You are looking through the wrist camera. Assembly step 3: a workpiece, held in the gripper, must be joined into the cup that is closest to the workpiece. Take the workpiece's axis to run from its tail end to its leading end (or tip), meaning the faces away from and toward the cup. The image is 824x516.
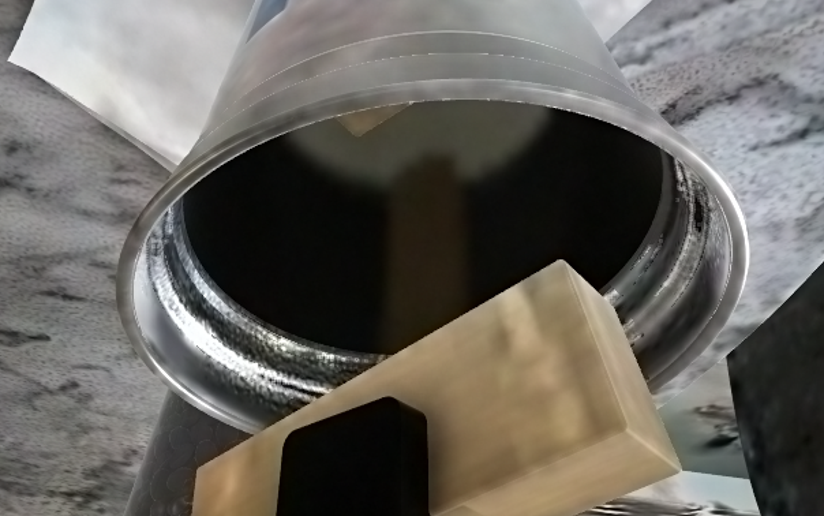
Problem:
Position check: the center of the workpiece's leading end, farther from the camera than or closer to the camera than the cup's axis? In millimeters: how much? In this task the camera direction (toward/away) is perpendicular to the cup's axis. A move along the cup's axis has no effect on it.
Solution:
5.2 mm farther

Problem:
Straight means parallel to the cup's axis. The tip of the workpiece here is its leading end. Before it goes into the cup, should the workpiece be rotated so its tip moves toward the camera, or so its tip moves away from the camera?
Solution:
It should be rotated so its tip moves toward the camera.

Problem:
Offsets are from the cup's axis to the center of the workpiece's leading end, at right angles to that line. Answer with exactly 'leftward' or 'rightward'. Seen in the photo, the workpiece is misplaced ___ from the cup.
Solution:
leftward

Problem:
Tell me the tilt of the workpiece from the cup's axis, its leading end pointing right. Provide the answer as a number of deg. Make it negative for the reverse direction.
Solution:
-5

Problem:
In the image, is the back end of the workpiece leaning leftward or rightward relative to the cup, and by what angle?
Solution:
Rightward, 5°

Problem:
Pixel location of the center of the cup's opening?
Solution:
(422, 328)

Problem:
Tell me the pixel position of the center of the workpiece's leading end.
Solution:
(383, 394)

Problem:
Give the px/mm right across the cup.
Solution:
6.2

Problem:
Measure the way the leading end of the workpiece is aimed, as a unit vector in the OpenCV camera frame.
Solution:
[-0.06, -0.67, 0.74]

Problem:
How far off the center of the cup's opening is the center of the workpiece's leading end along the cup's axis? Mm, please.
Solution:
9.0 mm

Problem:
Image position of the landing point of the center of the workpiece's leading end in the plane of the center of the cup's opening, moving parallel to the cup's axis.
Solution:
(383, 346)
